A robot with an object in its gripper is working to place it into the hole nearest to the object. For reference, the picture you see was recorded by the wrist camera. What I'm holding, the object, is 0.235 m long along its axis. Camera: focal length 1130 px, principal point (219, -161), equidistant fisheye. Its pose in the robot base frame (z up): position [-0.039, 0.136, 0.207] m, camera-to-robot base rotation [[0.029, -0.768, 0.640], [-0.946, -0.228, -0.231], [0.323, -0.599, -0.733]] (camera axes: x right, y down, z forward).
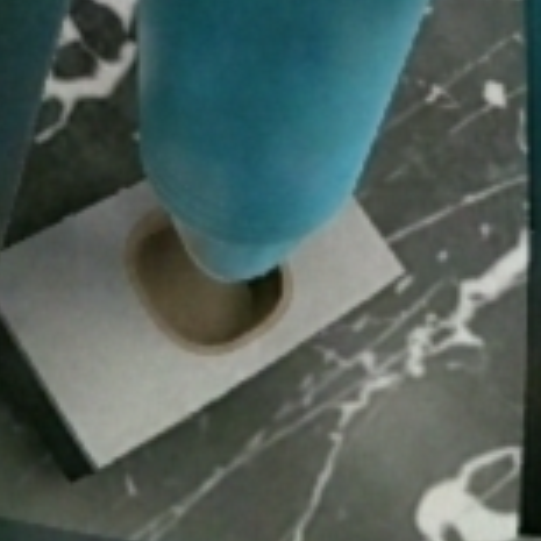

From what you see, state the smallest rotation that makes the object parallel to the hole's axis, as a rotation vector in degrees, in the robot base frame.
[15, -2, 0]
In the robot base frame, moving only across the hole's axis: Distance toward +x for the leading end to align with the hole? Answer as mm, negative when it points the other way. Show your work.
Move to the right ≈ -0.9 mm, along [0.03, -1.00, 0.00]
Move toward the bottom of the picture ≈ 2.8 mm, along [-1.00, -0.03, 0.00]
x: -0.9 × 0.03 + 2.8 × -1.0 = -2.8 mm
So: -2.8
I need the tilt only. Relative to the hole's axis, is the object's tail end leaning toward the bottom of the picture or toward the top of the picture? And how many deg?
3° up
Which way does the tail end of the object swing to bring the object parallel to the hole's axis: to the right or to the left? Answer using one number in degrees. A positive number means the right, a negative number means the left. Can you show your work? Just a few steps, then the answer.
Leading end at (233, 239)
50 mm back along its center line: (260, 101)
If it were straight, that would be at (356, 124)
The difference has a component of 91.2 px to the left
At about 6.92 px/mm, that's 91.2 / 6.92 = 13.2 mm
Its tail end leans asin(13.2 / 50) = 15° that way, so its leading end points to the right
So: 15
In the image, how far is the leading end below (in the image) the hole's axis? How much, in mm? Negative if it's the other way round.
-2.8
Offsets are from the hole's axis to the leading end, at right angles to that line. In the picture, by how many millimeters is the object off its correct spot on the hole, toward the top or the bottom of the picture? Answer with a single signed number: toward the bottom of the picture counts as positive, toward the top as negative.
-2.8 mm
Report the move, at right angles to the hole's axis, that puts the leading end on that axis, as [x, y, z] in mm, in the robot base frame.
[-2.8, 0.8, 0.0]
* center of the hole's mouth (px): (210, 270)
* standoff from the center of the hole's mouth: 10.0 mm
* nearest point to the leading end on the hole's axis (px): (228, 254)
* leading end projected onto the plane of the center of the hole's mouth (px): (214, 256)
